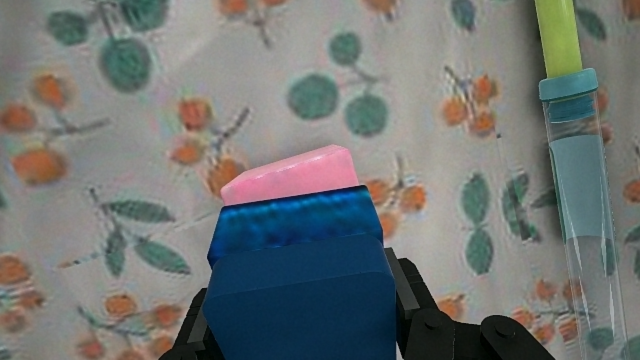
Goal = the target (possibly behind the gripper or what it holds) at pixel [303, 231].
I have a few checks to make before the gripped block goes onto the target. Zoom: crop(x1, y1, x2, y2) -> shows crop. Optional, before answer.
crop(90, 20, 430, 360)
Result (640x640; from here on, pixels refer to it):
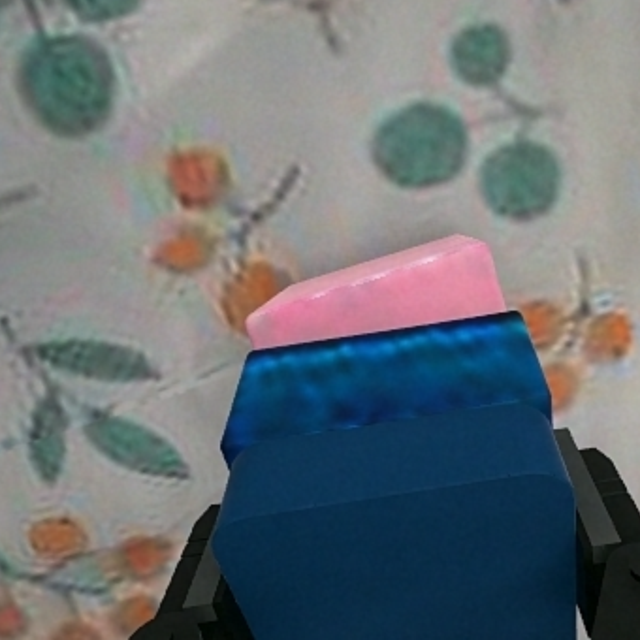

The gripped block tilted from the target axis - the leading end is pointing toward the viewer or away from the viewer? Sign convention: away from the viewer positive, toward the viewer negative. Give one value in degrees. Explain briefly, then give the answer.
If it were straight, the gripped block would be seen about 21° from end-on
It's seen about 42° from end-on
Its tail end leans 42 - 21 = 21° away from the viewer, so its leading end points toward the viewer
=> -21

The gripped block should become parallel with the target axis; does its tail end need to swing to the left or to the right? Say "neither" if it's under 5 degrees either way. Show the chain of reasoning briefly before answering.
Leading end at (404, 428)
30 mm back along its center line: (410, 524)
If it were straight, that would be at (407, 481)
The difference has a component of 1.8 px to the right
At about 4.74 px/mm, that's 1.8 / 4.74 = 0.4 mm
Its tail end leans asin(0.4 / 30) = 1° that way, so its leading end points to the left
=> neither

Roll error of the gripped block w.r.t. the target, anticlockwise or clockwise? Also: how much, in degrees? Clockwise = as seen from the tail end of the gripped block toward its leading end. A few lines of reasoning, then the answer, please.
Across its leading end, its midline runs from (281, 448) to (528, 409)
Matched to the target, that would run from (286, 460) to (526, 396)
So it's rolled about 8° clockwise
=> Clockwise, 8 degrees

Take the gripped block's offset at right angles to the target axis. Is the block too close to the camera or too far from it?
Too far

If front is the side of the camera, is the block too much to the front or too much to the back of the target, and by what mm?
Too much to the back, 3.2 mm.
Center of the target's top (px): (401, 398)
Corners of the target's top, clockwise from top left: (238, 318), (487, 242), (553, 473), (320, 546)
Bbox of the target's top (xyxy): [238, 242, 553, 546]
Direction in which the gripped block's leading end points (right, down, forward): [-0.08, -0.50, 0.86]
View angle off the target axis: 18 degrees
